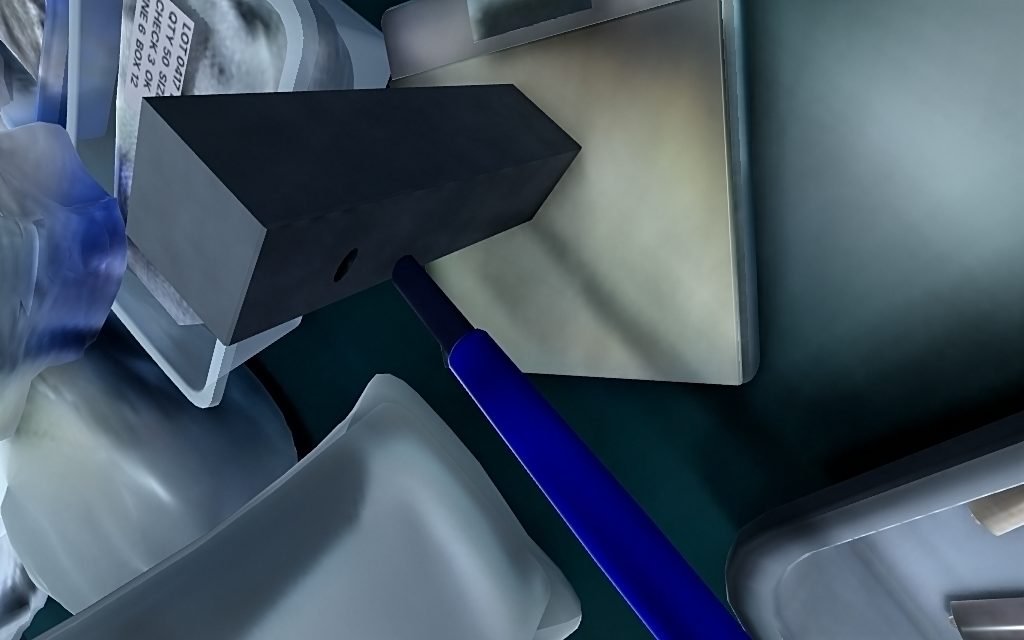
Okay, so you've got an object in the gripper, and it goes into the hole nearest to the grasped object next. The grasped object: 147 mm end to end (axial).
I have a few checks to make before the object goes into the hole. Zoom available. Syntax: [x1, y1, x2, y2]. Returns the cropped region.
[250, 180, 520, 450]
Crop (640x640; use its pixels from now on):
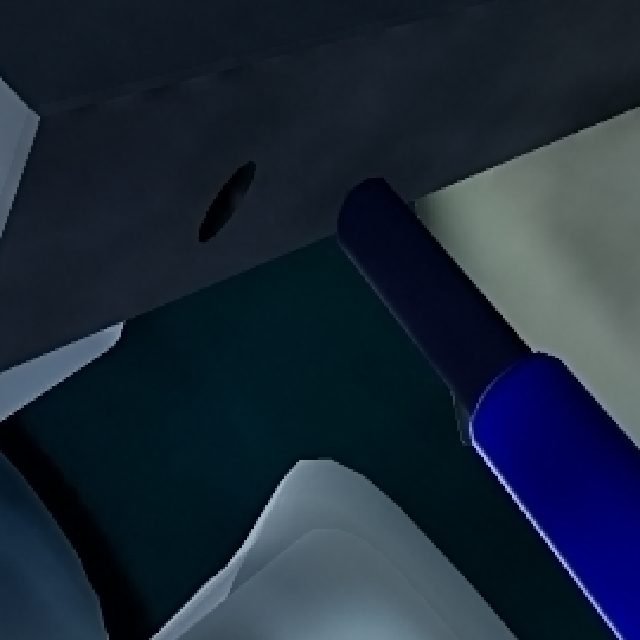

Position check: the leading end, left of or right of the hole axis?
Right

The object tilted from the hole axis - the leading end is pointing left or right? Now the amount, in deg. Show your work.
Leading end at (345, 192)
30 mm back along its center line: (594, 498)
If it were straight, that would be at (624, 479)
The difference has a component of 35.9 px left
At about 14.27 px/mm, that's 35.9 / 14.27 = 2.5 mm
Its rear end leans asin(2.5 / 30) = 5° that way, so its leading end points right
Answer: Right, 5 degrees

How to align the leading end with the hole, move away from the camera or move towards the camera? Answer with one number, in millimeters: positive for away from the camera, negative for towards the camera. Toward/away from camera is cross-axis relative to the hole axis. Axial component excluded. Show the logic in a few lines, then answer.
Leading end at (345, 192), hole at (226, 202)
Gap along the axis ≈ 6.8 mm
Pushed straight in, it lands at (285, 131)
Its miss has a component of 13.1 px towards the camera
Scale that way ≈ 5.58 px/mm
Offset = 13.1 / 5.58 = 2.3 mm
Answer: 2.3

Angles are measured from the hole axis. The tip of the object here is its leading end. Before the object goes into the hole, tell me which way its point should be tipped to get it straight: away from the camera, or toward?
Toward

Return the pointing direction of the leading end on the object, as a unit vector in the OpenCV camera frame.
[-0.63, -0.73, 0.26]

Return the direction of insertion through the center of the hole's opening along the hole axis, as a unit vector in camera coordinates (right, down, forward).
[-0.70, -0.70, 0.16]

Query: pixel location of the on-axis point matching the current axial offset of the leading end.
(284, 263)

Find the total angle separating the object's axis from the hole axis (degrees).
8 degrees
